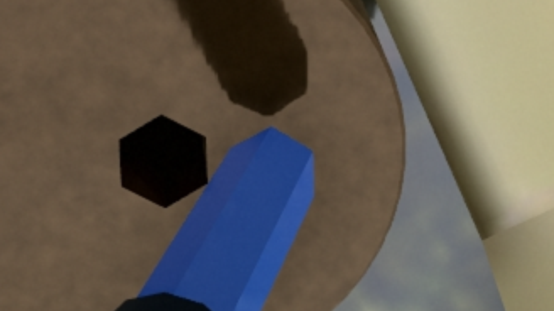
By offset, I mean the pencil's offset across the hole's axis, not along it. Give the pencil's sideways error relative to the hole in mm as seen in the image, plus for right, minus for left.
+10.7 mm
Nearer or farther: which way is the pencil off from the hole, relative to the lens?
Nearer
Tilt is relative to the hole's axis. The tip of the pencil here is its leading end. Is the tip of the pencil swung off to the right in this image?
Yes.
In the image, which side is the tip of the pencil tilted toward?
Right
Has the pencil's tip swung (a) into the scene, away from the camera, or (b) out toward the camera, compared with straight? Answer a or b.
a
